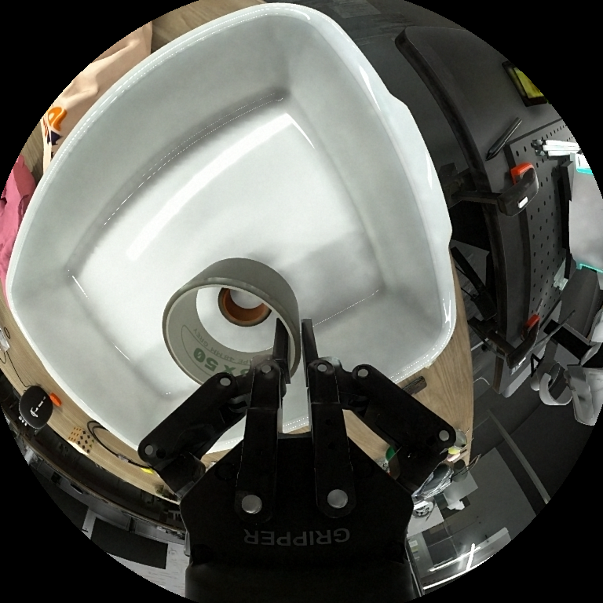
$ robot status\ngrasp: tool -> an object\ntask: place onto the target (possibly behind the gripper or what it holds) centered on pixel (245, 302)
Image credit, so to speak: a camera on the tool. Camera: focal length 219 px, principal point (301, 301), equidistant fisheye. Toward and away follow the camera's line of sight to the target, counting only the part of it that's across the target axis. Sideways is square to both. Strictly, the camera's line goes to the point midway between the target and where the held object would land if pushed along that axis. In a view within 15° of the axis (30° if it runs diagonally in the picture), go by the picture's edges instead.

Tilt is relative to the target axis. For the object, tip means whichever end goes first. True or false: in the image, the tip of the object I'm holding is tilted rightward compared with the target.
True
